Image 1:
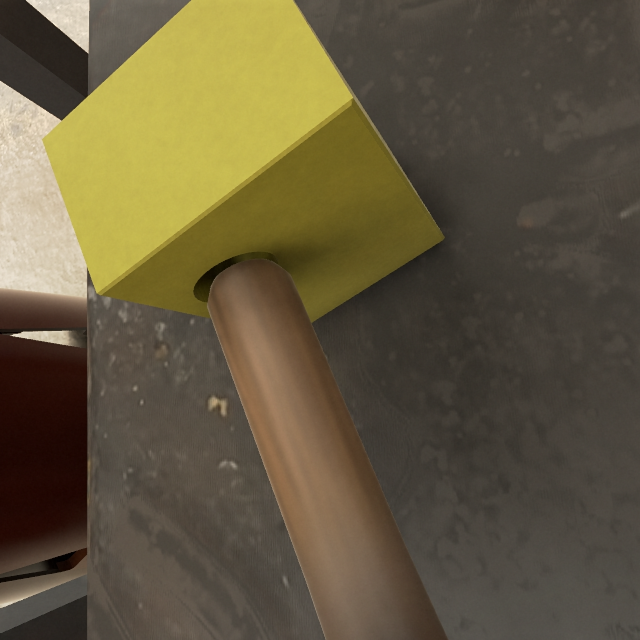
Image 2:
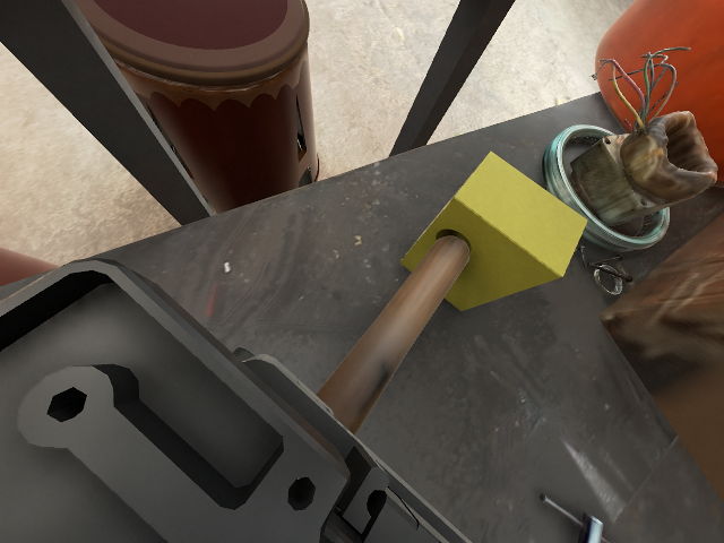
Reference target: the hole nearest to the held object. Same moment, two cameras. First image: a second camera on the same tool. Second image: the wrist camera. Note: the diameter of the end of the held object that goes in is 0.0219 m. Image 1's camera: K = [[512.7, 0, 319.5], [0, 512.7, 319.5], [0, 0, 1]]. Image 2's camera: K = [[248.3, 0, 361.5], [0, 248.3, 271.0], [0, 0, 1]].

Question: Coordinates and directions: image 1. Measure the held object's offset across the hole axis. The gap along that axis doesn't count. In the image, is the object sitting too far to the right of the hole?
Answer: Yes
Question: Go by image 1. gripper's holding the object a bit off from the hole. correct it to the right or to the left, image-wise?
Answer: to the left
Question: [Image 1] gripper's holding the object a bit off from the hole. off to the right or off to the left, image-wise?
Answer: to the right
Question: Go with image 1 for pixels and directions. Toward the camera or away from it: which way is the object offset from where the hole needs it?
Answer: Toward
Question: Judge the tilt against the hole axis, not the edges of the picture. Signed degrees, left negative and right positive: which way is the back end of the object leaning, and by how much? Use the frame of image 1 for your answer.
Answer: -3°
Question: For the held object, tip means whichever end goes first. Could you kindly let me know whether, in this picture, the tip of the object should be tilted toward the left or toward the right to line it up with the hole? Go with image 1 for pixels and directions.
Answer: The tip should be tilted toward the left.
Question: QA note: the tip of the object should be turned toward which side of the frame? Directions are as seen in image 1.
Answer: Left
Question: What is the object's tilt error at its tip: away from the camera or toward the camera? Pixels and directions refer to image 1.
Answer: The tip is off by 4° away from the camera.
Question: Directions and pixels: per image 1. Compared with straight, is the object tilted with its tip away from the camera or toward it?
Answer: It's tilted with its tip away from the camera.
